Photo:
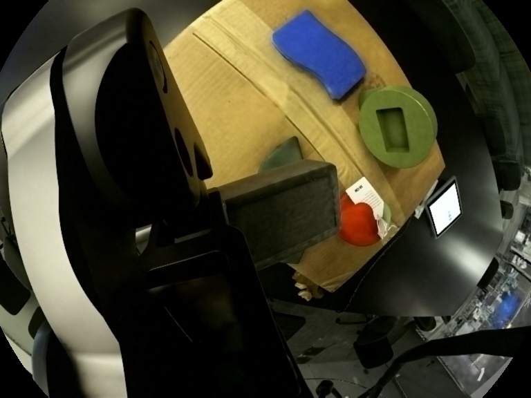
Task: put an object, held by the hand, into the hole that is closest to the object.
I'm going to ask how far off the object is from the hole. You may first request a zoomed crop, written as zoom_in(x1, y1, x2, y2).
zoom_in(160, 60, 450, 350)
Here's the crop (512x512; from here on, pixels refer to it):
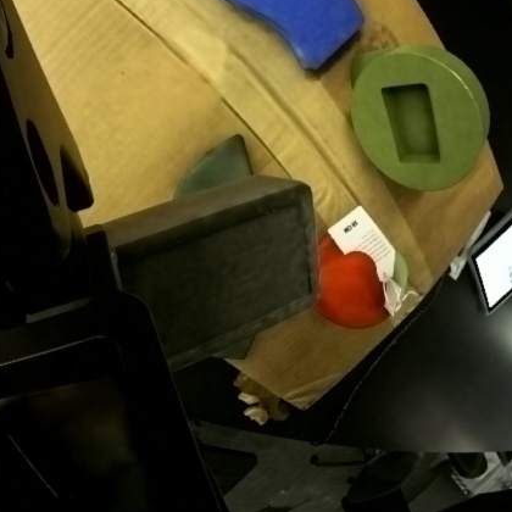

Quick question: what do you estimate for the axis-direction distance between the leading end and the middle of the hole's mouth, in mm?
124.2 mm

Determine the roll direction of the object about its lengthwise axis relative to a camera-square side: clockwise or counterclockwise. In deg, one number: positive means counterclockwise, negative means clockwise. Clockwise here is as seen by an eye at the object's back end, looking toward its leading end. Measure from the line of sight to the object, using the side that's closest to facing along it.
-27

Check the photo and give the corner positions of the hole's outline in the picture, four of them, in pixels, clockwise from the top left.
(379, 88), (426, 82), (442, 164), (398, 162)

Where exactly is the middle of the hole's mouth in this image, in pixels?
(412, 125)

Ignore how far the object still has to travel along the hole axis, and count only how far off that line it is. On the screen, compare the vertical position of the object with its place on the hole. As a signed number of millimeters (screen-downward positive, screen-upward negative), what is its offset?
+2.4 mm

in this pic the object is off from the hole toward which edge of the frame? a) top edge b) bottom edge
b

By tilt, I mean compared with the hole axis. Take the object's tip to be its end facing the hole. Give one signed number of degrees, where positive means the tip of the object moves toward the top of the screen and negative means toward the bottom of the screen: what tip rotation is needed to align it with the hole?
2

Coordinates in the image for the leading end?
(295, 236)

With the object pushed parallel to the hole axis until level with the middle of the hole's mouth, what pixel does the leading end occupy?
(409, 127)

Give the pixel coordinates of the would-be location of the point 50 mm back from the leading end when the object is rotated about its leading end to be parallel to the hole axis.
(202, 316)

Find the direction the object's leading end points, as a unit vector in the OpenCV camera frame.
[0.91, -0.34, 0.26]

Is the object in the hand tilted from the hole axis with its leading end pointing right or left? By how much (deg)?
Right, 16°

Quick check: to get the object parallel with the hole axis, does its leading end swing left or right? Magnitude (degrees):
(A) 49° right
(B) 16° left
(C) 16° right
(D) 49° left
B
